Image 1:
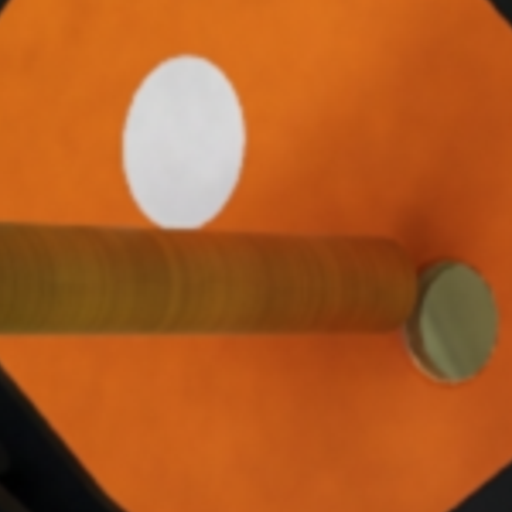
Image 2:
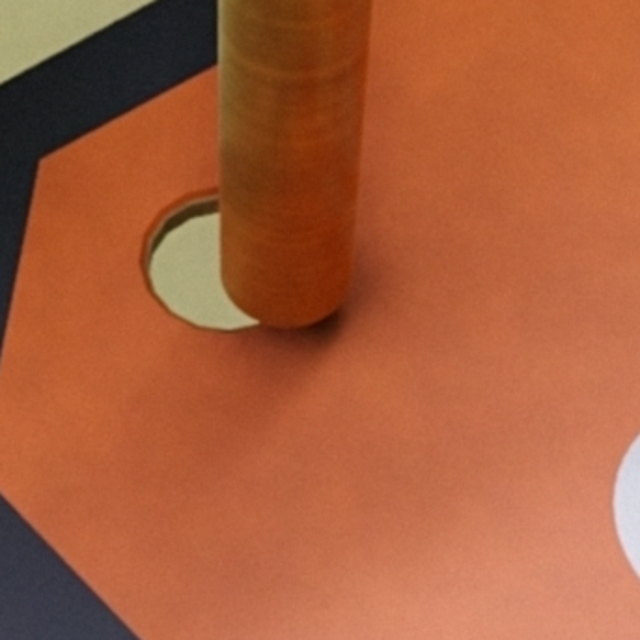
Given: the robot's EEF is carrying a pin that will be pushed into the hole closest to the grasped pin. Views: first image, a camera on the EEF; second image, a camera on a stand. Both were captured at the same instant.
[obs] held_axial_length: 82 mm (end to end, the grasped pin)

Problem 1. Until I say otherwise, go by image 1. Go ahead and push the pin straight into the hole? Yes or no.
No. Move the pin 2.9 mm toward the bottom of the picture and 3.8 mm to the near side. Then slide it straight in.
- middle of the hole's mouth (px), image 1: [446, 322]
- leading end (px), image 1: [391, 285]
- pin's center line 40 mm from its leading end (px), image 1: [15, 279]
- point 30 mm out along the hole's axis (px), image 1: [176, 321]
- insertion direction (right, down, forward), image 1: [0.77, 0.04, 0.63]
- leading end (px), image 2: [285, 282]
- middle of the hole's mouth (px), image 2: [224, 258]
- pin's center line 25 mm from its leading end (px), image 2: [293, 50]
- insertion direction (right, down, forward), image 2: [0.14, 0.53, 0.83]
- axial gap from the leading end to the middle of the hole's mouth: 2.4 mm
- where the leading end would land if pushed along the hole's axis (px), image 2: [284, 301]
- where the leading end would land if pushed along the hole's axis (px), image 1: [410, 286]
